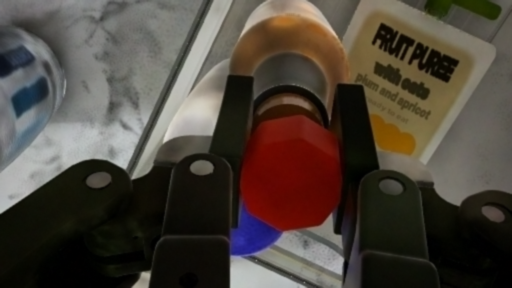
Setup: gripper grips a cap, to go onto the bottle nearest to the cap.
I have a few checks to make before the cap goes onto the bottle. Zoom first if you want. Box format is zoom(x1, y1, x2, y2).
zoom(200, 70, 370, 240)
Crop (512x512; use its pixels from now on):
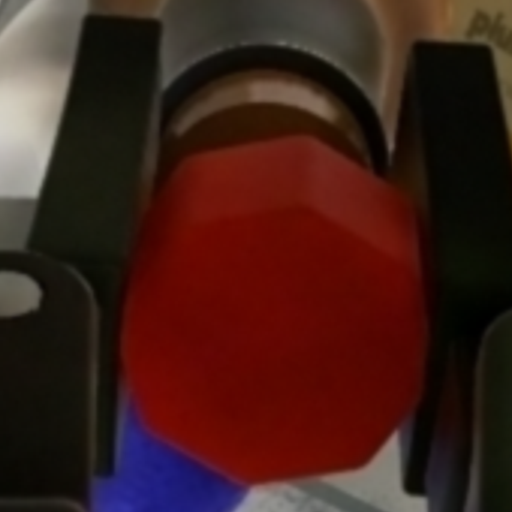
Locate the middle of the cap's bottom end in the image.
(276, 274)
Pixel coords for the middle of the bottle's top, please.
(263, 211)
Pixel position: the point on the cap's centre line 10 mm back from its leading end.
(276, 333)
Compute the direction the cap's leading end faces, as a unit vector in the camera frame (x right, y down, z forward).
[0.07, -0.41, 0.91]
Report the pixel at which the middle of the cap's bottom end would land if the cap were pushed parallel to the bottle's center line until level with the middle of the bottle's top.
(273, 217)
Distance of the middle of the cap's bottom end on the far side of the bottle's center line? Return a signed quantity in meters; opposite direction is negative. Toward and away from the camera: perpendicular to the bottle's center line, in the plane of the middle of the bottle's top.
+0.001
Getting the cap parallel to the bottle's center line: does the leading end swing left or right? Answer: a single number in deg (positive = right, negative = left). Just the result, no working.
-2
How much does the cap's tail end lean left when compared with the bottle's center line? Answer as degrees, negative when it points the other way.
+2
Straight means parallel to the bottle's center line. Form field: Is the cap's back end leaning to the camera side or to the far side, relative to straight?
The back end leans 3° to the far side.
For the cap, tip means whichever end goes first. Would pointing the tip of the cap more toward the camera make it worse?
Yes
